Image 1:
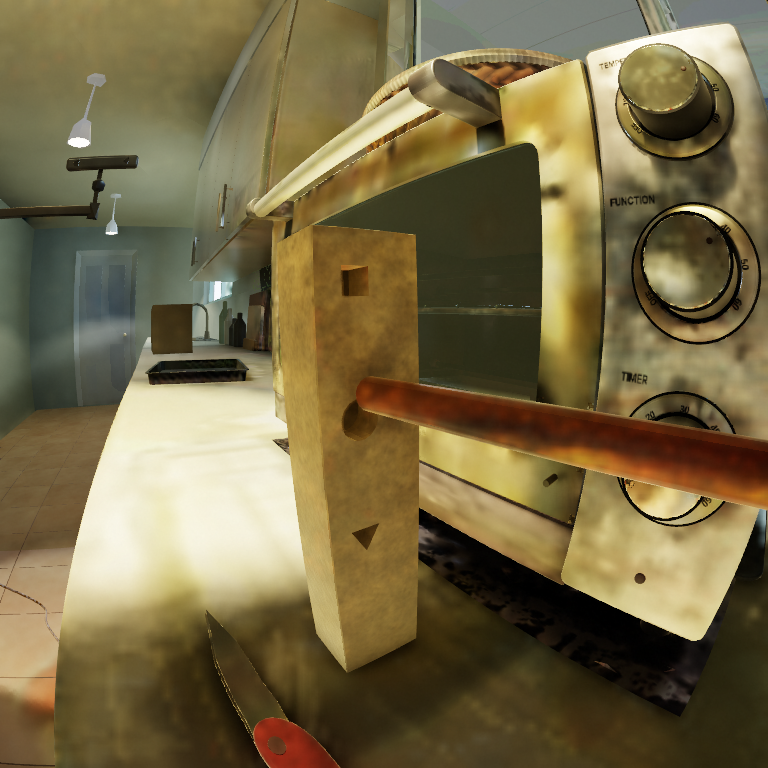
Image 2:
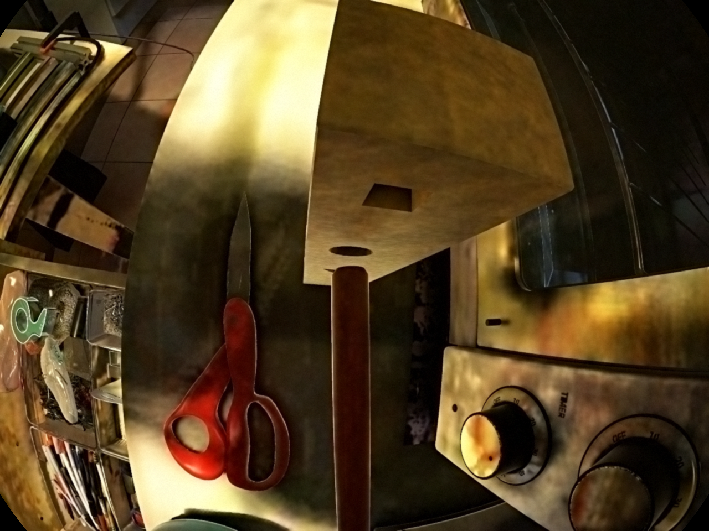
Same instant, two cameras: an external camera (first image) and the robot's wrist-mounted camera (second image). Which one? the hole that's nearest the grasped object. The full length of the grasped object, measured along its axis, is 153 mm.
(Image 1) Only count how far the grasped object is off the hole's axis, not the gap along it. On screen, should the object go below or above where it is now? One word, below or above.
below

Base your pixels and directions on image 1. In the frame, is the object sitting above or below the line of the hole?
Above

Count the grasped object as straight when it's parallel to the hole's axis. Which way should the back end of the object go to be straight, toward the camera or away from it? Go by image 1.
Toward the camera, by 2°.

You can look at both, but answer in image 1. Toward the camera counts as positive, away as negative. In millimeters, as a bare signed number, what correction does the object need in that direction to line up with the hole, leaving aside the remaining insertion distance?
-5.3

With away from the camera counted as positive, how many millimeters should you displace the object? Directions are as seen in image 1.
5.3 mm

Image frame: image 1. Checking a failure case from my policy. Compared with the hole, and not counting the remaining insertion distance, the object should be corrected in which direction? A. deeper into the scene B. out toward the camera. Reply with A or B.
A

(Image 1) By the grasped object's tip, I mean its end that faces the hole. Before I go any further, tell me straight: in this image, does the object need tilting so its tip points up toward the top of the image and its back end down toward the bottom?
Yes

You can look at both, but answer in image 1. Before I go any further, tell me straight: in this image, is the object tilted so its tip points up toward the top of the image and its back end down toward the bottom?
No

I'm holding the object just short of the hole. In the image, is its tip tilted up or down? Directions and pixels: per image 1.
Down
